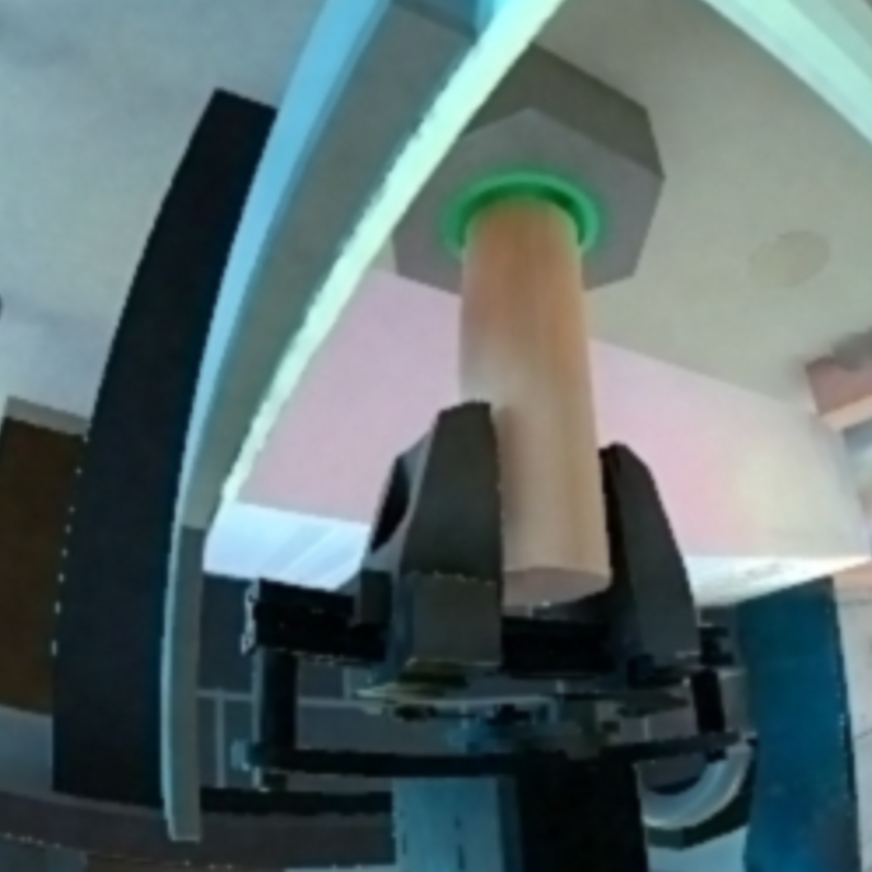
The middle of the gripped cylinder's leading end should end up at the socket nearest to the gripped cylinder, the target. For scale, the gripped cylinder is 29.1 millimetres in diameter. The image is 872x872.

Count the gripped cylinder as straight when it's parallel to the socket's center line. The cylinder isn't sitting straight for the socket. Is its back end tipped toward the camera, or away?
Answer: Toward
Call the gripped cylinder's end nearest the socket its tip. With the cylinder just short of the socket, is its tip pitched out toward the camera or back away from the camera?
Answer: Back away from the camera
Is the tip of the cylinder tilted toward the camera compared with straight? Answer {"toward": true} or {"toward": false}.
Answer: {"toward": false}
